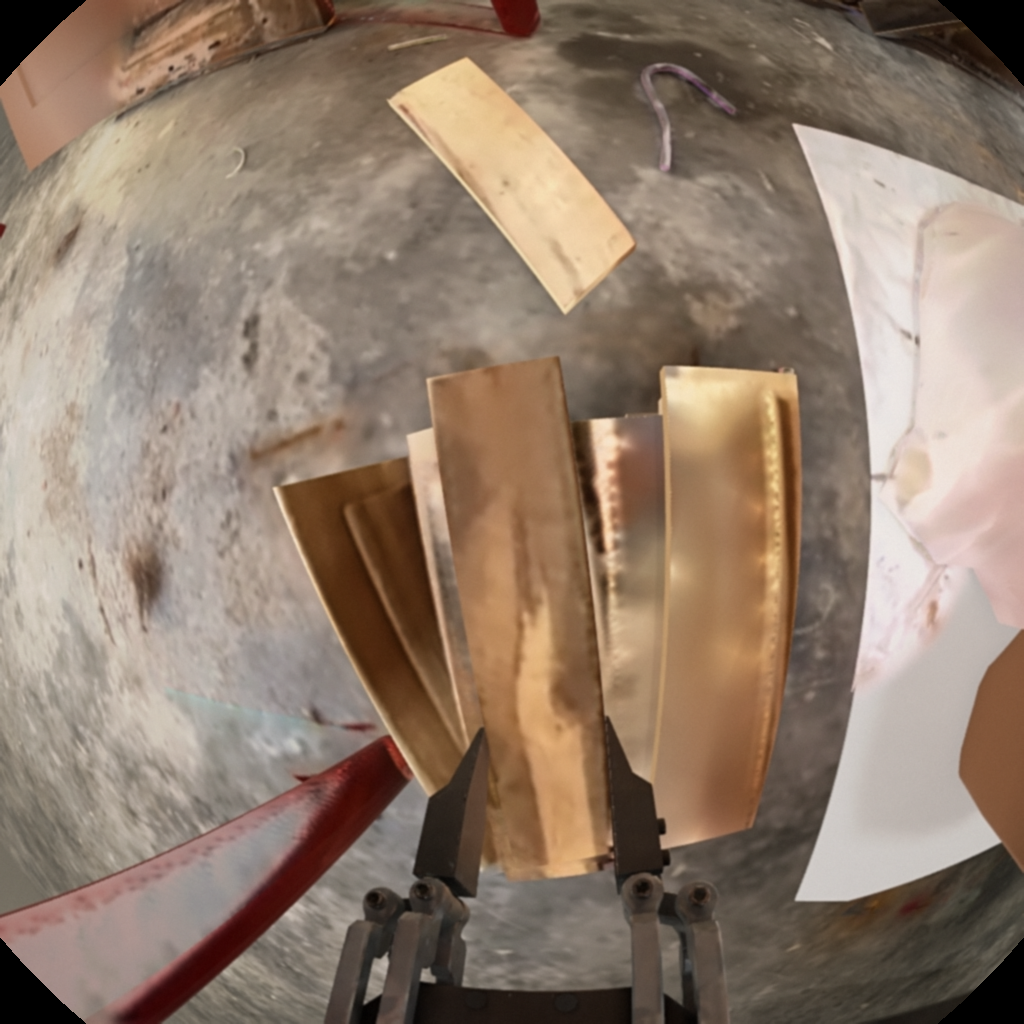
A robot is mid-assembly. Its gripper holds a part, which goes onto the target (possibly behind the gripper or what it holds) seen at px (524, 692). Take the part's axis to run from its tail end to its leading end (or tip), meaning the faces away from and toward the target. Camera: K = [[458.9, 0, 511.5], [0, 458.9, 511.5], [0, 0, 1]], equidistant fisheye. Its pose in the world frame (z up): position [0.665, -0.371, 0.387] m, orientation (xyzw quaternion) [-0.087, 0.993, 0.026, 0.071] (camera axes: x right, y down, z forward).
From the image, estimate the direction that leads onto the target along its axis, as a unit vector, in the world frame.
[0.00, 0.00, -1.00]
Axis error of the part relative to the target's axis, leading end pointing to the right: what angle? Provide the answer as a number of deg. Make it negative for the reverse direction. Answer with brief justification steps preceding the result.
Leading end at x=539, y=645
10 mm back along its center line: x=536, y=654
If it were straight, that would be at x=536, y=655
The difference has a component of 0.6 px to the left
At about 3.17 px/mm, that's 0.6 / 3.17 = 0.2 mm
Its tail end leans asin(0.2 / 10) = 1° that way, so its leading end points to the right
Answer: +1
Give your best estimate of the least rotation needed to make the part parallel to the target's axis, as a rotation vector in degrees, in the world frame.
[-2, -1, 0]
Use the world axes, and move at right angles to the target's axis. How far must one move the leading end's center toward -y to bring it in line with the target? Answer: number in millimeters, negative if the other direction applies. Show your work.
Move to the right ≈ -0.4 mm, along [-1.00, 0.07, 0.00]
Move away from the viewer ≈ 23.9 mm, along [0.07, 1.00, 0.00]
y: -0.4 × 0.07 + 23.9 × 1.0 = 23.9 mm
Answer: -23.9
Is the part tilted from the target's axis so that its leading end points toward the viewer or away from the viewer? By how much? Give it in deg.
2 degrees away
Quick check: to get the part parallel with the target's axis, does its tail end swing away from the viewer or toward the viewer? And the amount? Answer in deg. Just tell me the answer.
2 degrees away
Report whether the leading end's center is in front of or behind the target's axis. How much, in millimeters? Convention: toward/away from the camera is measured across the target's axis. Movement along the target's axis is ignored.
23.9 mm in front
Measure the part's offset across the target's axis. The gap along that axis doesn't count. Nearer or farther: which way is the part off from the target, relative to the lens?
Nearer
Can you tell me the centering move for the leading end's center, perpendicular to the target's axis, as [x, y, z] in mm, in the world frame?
[2.1, 23.8, 0.0]
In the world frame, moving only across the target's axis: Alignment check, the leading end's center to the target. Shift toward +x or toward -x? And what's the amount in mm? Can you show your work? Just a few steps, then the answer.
Move to the right ≈ -0.4 mm, along [-1.00, 0.07, 0.00]
Move away from the viewer ≈ 23.9 mm, along [0.07, 1.00, 0.00]
x: -0.4 × -1.0 + 23.9 × 0.07 = 2.1 mm
Answer: 2.1 mm +x
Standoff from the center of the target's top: 11.3 mm
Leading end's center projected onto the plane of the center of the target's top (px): x=542, y=635
